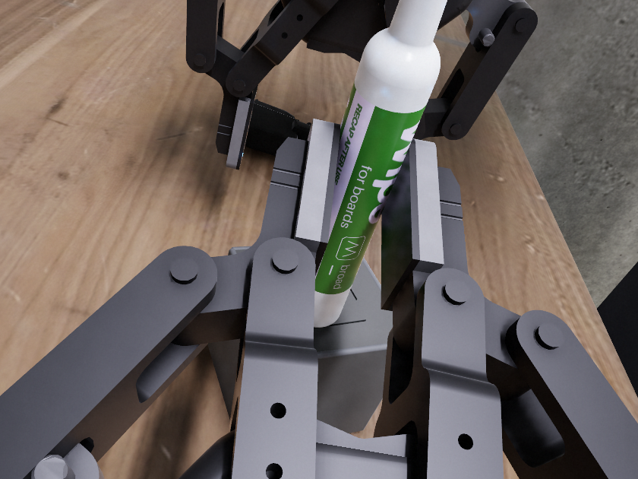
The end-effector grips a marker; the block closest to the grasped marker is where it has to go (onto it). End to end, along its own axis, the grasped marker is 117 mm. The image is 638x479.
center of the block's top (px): (319, 293)
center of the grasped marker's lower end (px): (314, 304)
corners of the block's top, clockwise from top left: (228, 246), (354, 241), (418, 344), (273, 363)
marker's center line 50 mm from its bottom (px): (353, 195)
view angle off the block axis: 48°
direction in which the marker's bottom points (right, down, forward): [-0.17, 0.63, 0.76]
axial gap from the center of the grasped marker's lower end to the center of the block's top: 6.4 mm
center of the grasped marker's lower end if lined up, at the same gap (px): (324, 280)
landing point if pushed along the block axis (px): (308, 317)
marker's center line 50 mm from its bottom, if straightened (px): (363, 179)
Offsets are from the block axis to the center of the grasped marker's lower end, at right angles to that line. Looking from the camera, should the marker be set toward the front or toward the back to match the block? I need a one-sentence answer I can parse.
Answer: It should be set toward the back.
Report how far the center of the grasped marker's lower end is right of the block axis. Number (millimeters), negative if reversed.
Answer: -0.4
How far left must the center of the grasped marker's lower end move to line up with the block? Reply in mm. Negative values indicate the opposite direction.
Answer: -0.4
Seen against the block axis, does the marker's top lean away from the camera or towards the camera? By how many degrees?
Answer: towards, 10°
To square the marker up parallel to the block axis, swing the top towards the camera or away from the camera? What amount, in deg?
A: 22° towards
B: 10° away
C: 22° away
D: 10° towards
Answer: B
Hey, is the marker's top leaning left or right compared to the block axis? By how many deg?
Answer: left, 1°
